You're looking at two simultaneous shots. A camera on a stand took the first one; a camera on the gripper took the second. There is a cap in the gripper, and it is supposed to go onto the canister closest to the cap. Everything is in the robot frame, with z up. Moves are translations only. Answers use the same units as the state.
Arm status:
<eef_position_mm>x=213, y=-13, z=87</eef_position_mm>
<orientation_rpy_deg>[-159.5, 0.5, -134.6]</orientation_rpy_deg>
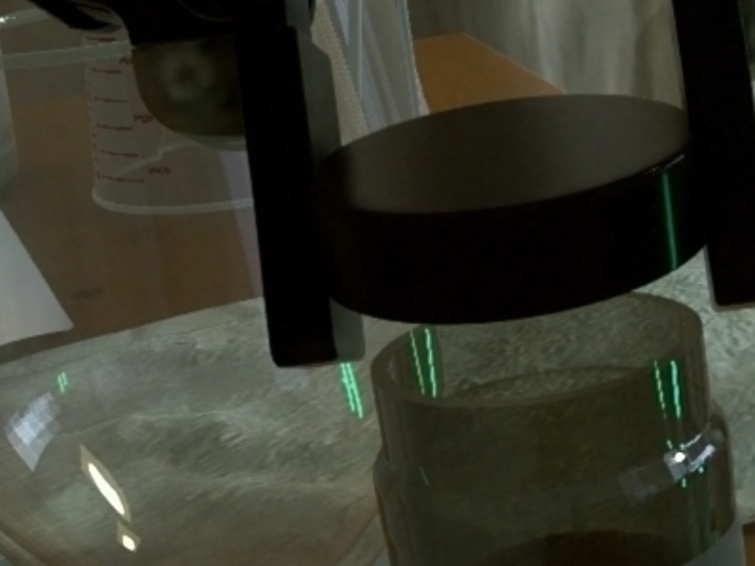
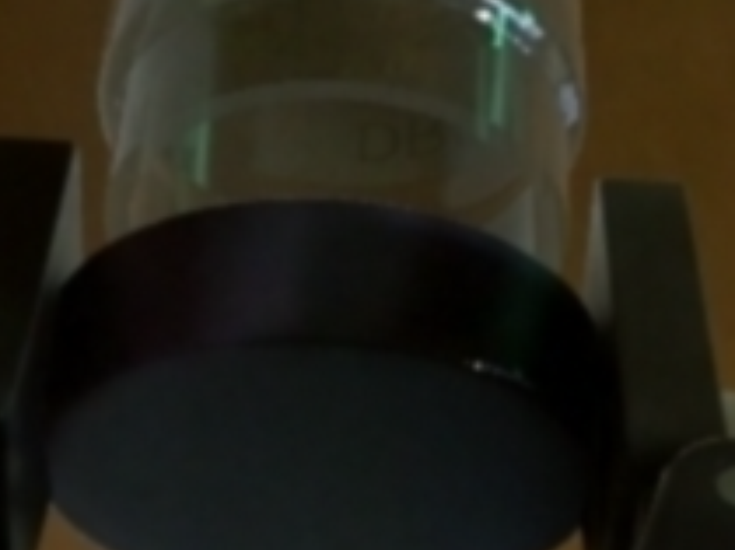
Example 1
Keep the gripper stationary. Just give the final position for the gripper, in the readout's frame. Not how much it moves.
x=213, y=-13, z=87
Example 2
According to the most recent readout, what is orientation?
[-159.5, 0.5, -134.6]
